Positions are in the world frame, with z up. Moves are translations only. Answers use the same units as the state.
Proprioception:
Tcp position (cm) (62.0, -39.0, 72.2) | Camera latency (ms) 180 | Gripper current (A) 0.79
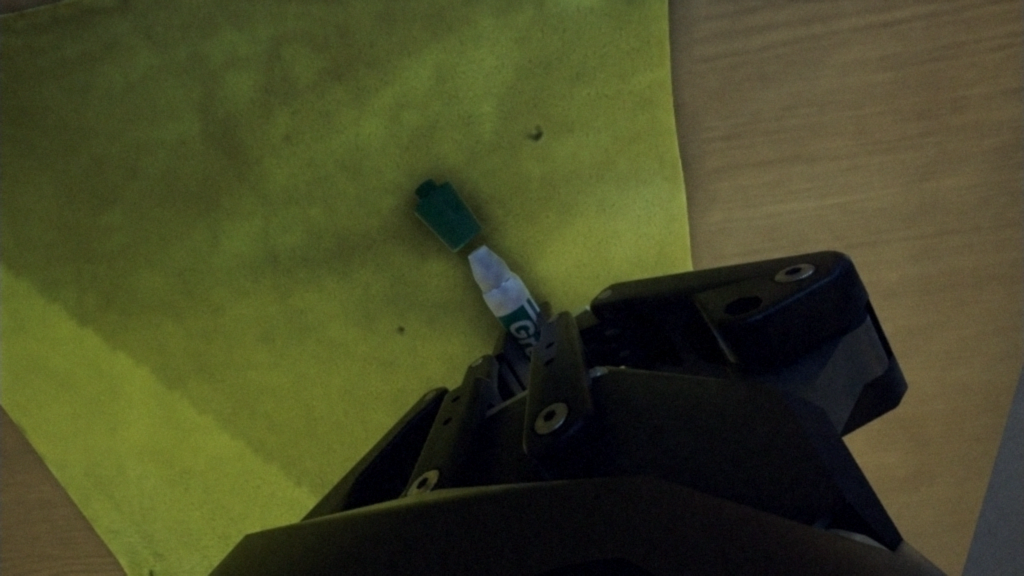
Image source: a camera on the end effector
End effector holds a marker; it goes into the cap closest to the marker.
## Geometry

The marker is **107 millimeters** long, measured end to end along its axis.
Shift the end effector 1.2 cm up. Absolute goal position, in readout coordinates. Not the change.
(62.0, -39.0, 73.4)
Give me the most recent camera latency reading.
180 ms
